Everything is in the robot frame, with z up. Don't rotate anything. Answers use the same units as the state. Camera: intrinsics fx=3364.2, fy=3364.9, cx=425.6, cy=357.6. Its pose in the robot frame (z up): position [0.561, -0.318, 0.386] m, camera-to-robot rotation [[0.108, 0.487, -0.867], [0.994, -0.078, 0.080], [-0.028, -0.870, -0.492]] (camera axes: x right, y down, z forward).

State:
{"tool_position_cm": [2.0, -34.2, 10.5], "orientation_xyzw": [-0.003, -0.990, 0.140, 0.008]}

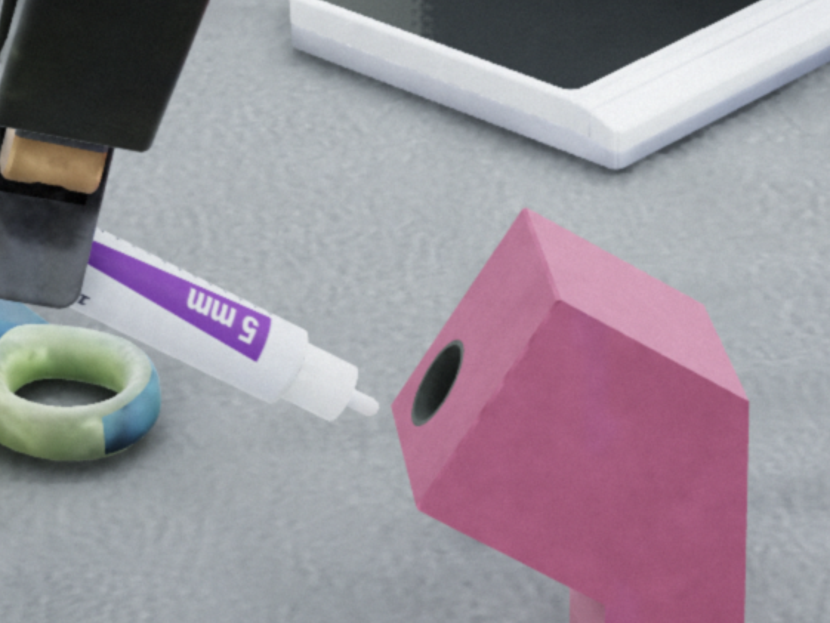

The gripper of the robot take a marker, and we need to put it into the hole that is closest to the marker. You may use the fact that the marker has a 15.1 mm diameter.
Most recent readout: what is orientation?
[-0.003, -0.990, 0.140, 0.008]
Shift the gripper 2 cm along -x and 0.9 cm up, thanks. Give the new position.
[0.0, -34.2, 11.4]
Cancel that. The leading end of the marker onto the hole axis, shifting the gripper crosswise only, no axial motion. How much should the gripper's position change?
[-0.4, 0.5, 0.7]
